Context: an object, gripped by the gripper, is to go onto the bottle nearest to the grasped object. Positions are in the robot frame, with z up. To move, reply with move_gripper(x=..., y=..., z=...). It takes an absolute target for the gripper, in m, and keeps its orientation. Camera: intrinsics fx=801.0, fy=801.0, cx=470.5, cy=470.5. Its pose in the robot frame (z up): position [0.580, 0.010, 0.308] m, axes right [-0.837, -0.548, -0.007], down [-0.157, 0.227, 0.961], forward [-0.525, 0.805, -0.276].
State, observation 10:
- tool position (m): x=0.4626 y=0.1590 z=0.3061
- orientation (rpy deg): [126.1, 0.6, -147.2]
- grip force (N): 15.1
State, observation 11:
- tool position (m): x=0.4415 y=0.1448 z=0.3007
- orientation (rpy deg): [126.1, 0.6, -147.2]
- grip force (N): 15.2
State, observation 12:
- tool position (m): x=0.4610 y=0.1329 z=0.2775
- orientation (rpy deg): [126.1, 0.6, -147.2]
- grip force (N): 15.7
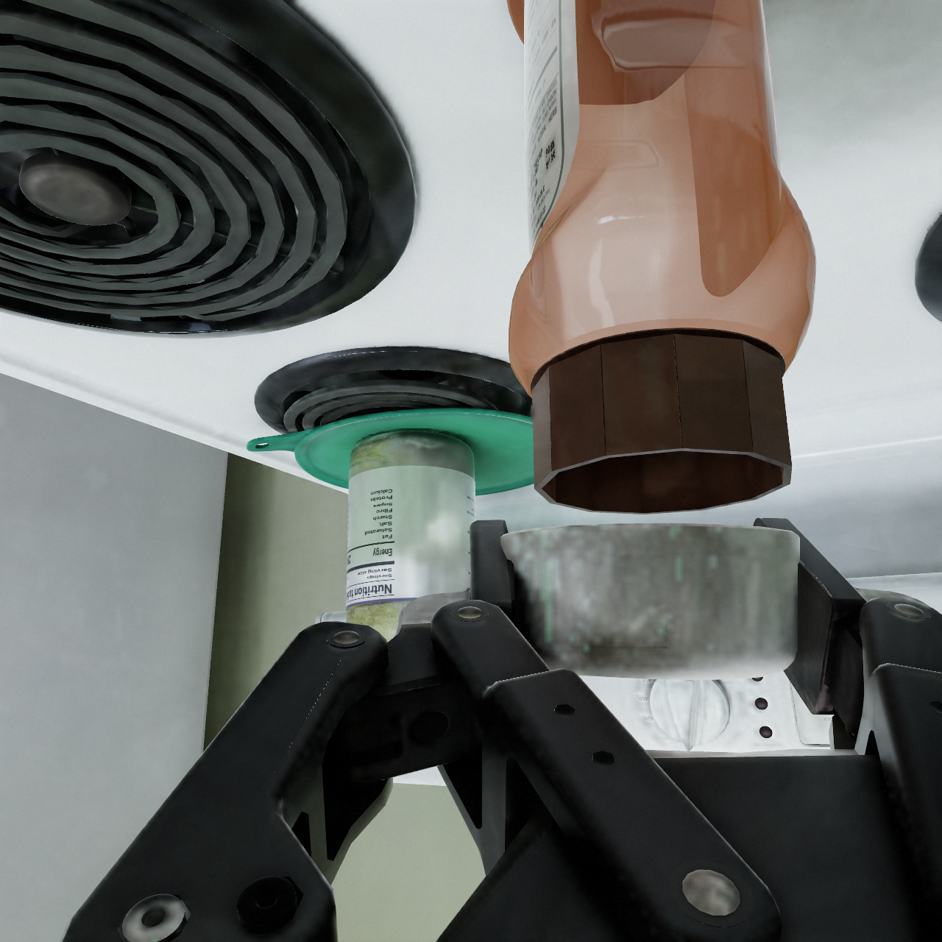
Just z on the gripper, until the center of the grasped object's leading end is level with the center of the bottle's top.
move_gripper(x=0.4610, y=0.1329, z=0.2680)

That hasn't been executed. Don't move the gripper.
move_gripper(x=0.4610, y=0.1329, z=0.2775)
